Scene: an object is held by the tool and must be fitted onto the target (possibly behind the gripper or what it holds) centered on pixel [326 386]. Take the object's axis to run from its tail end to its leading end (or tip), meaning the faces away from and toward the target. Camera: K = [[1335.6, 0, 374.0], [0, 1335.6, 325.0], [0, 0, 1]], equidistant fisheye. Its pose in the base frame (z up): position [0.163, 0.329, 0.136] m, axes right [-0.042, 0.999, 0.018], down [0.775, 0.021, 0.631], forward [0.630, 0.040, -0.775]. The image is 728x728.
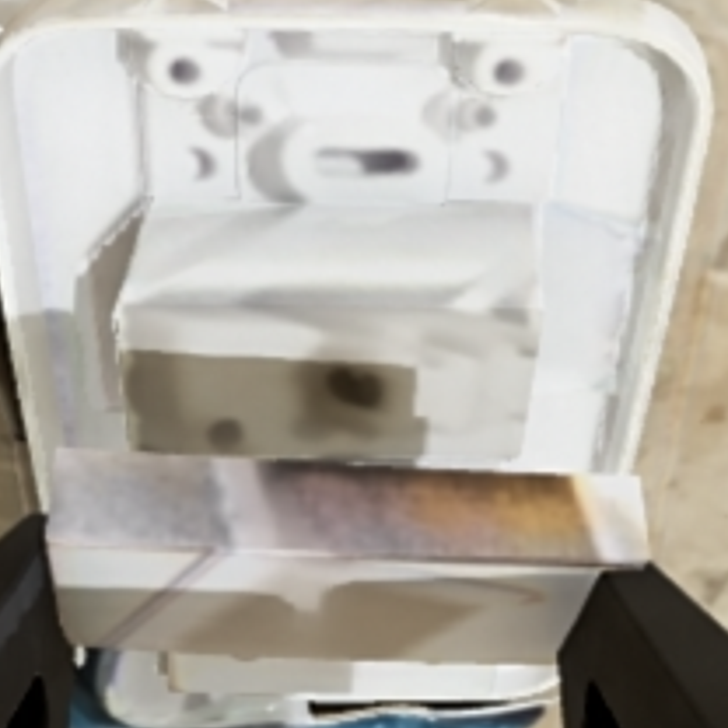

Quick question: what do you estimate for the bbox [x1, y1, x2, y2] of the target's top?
[109, 299, 548, 464]
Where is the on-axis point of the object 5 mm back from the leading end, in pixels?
(331, 595)
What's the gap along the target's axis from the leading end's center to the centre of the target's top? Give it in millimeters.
33.6 mm
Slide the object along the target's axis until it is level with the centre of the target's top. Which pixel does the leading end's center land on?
(332, 300)
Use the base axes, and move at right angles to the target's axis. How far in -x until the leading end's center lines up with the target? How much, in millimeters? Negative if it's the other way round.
-12.1
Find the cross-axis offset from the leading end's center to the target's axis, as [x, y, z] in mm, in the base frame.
[12.1, -0.4, 0.0]
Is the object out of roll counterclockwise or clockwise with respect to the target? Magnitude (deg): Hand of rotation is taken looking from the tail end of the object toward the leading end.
6° clockwise
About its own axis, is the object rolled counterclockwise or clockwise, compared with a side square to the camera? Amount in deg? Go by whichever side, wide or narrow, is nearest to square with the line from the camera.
7° clockwise
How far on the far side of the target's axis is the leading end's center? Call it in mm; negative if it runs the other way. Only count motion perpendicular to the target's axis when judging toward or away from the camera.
-12.1
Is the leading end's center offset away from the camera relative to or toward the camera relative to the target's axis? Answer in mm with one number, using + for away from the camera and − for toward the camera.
-12.1
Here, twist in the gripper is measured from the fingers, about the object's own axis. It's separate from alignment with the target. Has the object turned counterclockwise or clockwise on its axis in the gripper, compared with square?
clockwise
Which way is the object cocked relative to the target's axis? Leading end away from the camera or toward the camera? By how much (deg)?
15° toward
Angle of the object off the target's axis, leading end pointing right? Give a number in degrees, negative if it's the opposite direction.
-1
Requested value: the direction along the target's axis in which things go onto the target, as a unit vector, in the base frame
[0.00, 0.00, -1.00]
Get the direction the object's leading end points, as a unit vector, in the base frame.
[-0.26, -0.02, -0.97]
